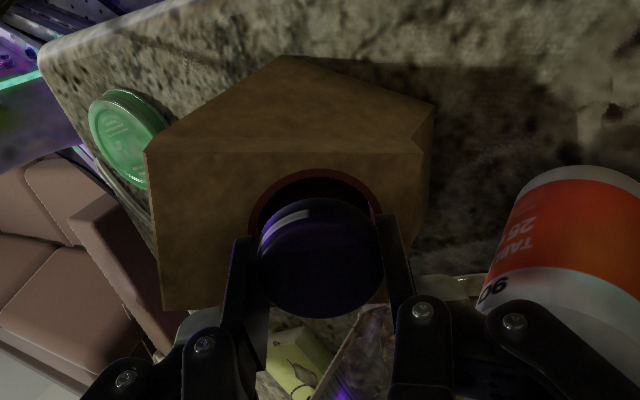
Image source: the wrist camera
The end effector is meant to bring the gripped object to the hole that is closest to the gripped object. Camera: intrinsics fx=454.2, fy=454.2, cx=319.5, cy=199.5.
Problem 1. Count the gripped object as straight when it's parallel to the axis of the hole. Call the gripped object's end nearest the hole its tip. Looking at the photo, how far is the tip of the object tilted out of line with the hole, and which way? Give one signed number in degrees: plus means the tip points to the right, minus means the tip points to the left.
6.0°
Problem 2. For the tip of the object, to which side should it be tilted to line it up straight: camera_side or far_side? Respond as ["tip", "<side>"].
["tip", "far_side"]
